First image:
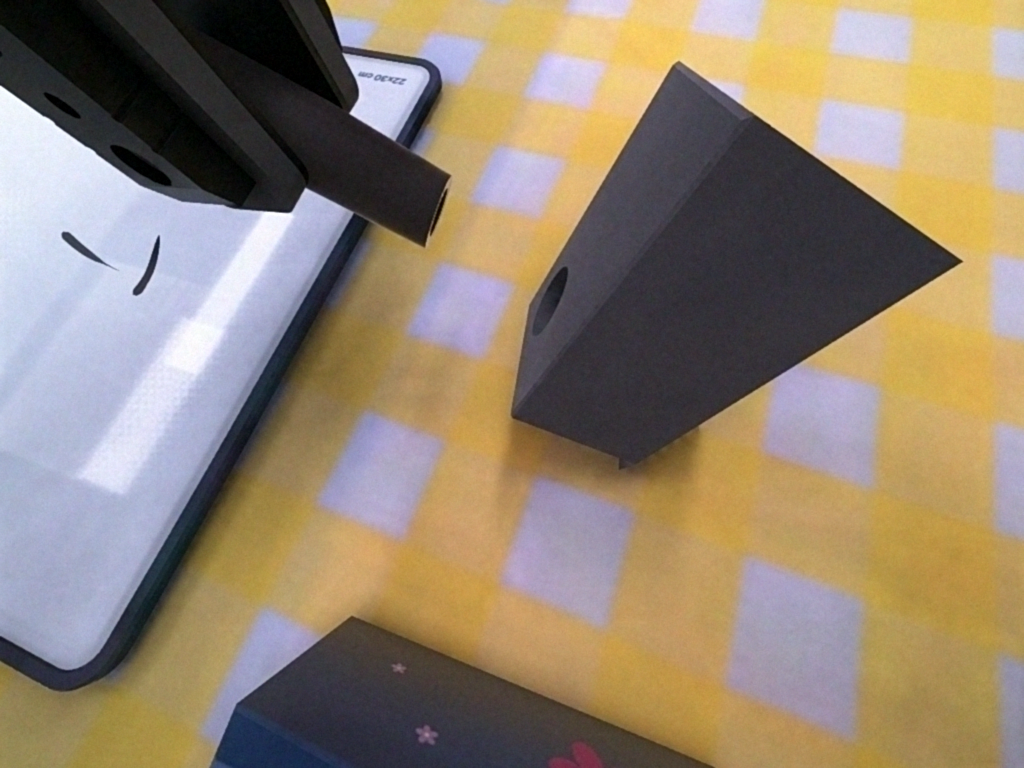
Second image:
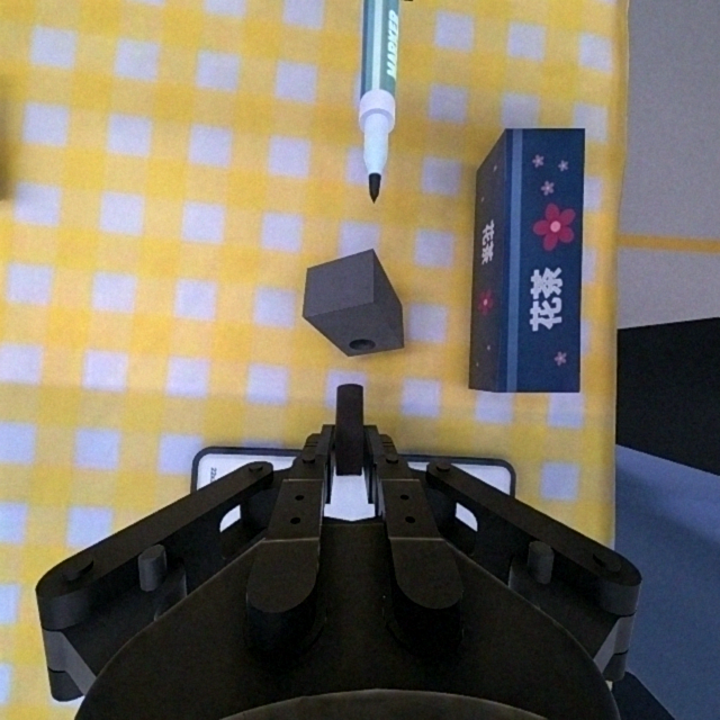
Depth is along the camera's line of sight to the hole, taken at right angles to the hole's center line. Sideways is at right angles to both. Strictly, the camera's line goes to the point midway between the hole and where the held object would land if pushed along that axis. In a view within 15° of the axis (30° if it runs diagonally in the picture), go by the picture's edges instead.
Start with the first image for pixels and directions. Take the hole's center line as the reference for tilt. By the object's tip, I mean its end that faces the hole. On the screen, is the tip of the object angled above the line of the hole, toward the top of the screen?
No

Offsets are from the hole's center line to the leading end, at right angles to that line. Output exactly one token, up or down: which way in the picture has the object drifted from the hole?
up

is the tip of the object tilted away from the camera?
yes

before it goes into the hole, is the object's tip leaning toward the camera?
no
